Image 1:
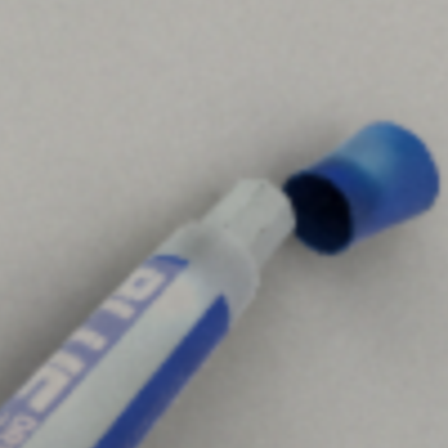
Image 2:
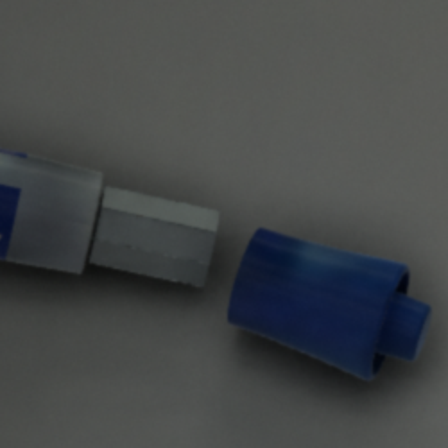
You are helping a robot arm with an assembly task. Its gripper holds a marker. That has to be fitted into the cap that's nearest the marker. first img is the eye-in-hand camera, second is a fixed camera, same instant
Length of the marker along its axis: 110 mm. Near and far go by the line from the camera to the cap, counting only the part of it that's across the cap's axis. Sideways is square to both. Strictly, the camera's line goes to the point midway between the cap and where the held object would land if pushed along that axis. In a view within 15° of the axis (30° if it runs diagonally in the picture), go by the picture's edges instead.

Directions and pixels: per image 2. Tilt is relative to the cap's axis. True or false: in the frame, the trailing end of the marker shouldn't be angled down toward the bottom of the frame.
True
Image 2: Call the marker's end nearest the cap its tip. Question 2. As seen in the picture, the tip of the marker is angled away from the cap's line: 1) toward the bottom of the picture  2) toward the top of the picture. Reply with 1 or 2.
2
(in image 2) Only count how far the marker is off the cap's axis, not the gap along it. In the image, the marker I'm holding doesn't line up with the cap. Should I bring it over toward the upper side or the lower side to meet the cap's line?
lower
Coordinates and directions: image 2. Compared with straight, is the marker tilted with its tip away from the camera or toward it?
It's tilted with its tip away from the camera.
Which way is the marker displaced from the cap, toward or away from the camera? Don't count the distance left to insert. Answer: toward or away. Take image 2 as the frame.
away
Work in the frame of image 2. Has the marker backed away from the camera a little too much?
Yes
